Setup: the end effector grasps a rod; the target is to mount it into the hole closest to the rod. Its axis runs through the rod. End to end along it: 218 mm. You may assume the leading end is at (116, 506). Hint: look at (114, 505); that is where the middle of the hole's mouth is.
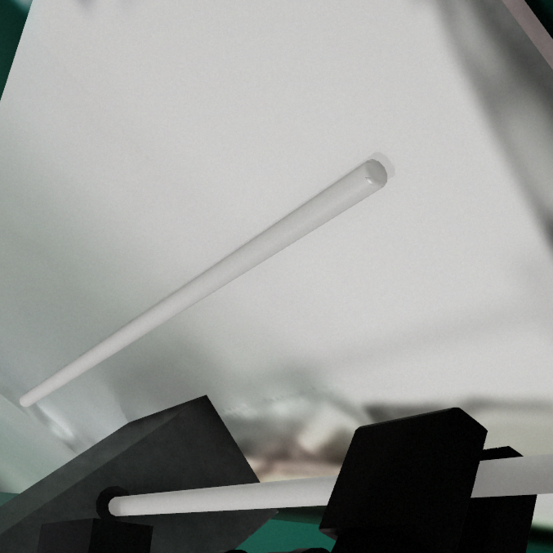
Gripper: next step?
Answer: Tilt the rod's rear end 3° toward the viewer, pivoting on its leading end. Then slide it straight in.

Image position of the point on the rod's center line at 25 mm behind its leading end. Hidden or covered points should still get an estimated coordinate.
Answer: (162, 502)

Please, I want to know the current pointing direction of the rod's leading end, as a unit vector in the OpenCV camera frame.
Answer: [-0.61, 0.16, 0.78]

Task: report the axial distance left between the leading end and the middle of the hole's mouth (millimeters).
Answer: 2

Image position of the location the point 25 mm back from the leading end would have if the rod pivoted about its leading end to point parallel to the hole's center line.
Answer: (156, 501)

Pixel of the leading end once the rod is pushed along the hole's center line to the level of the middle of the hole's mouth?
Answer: (114, 506)

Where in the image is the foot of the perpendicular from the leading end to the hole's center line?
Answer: (116, 504)
